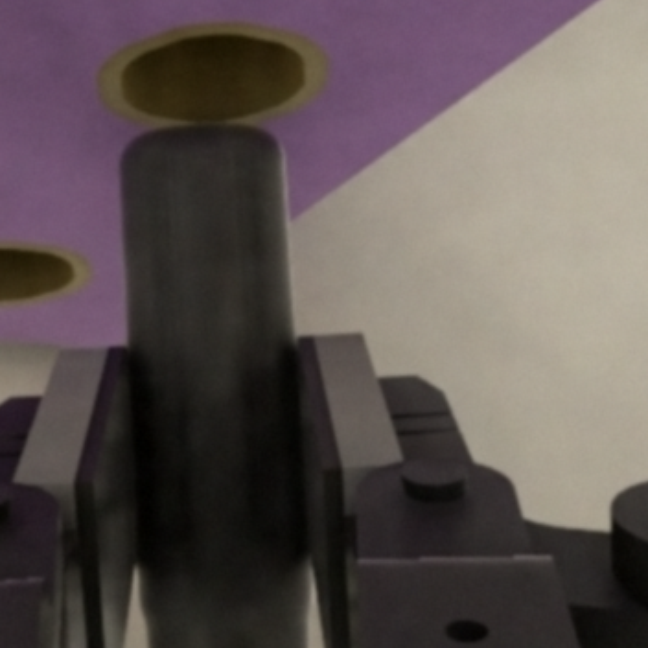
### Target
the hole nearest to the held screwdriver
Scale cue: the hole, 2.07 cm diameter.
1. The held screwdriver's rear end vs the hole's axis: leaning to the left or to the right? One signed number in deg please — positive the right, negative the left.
-1.2
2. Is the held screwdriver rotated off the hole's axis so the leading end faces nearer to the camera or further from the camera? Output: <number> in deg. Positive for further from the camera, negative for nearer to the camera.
-18.6
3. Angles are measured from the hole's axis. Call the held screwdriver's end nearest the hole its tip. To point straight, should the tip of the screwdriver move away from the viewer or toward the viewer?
away
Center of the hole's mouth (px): (213, 80)
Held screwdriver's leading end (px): (199, 128)
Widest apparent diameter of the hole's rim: 187 px
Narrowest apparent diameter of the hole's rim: 87 px
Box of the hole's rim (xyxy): [120, 34, 306, 122]
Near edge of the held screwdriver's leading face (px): (197, 119)
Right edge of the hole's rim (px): (308, 73)
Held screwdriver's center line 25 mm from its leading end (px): (213, 366)
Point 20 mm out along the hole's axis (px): (227, 253)
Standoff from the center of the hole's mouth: 5.6 mm
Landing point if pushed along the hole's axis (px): (196, 82)
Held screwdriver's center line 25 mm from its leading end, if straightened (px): (216, 355)
